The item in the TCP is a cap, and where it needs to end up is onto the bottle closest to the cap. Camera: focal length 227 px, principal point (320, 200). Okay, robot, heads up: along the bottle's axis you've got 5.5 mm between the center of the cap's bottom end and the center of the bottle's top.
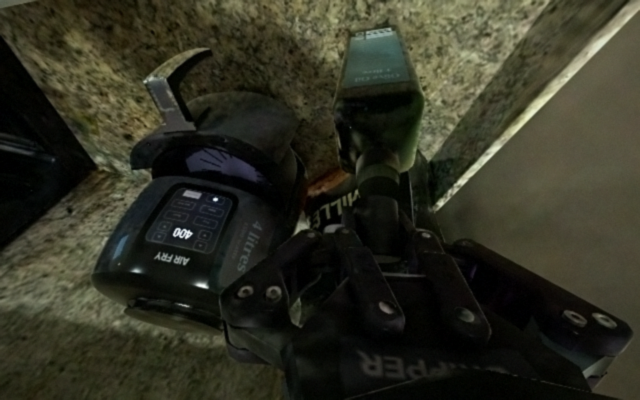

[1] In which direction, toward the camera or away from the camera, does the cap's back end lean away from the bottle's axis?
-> Away

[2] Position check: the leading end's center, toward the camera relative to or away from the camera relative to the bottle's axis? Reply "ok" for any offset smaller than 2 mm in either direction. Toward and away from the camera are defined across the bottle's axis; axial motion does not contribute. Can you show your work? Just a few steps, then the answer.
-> Leading end at (373, 204), bottle at (378, 190)
Gap along the axis ≈ 5.5 mm
Pushed straight on, it lands at (373, 198)
Its miss has a component of 7.7 px away from the camera
Scale that way ≈ 0.98 px/mm
Offset = 7.7 / 0.98 = 7.9 mm
Answer: Away

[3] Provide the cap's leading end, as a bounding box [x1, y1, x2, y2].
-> [351, 195, 397, 212]

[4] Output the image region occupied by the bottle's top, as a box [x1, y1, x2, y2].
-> [358, 176, 399, 203]

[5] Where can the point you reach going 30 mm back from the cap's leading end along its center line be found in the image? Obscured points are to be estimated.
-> (375, 247)

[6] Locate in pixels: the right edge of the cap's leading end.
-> (397, 203)

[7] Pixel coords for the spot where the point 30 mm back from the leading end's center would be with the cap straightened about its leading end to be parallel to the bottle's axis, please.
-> (374, 241)
